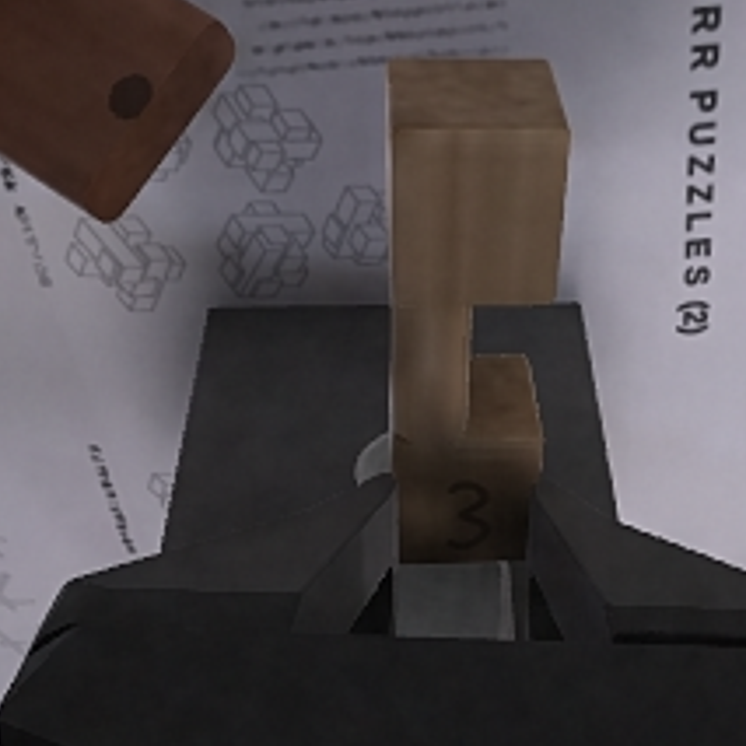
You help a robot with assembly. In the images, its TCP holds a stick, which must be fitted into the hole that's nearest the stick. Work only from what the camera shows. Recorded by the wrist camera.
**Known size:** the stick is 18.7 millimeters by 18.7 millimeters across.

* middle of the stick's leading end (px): (459, 520)
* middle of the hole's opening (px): (430, 615)
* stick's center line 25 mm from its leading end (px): (464, 372)
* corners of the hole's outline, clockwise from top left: (358, 565), (501, 562), (509, 670), (353, 674)
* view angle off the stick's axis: 48°
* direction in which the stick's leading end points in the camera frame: [-0.04, 0.74, 0.67]
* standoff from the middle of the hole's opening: 15 mm
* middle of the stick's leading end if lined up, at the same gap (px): (429, 541)
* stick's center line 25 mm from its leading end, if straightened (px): (459, 373)
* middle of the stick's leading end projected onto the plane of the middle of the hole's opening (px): (459, 594)

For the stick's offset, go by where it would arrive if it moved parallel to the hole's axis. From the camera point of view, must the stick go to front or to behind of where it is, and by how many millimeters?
To front, 4 mm

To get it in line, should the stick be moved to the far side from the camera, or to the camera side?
To the camera side, 4 mm.

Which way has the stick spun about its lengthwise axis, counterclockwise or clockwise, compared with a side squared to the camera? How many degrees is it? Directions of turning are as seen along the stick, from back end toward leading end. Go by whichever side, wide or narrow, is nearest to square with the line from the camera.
counterclockwise, 6°

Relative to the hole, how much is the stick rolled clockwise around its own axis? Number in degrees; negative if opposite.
-2

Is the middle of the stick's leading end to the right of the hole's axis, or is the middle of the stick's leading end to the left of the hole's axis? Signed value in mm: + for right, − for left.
+4

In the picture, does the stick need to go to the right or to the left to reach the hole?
It needs to go to the left.

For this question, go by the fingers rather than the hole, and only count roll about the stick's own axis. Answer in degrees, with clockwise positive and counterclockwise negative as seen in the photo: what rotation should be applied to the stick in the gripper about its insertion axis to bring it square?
+6°
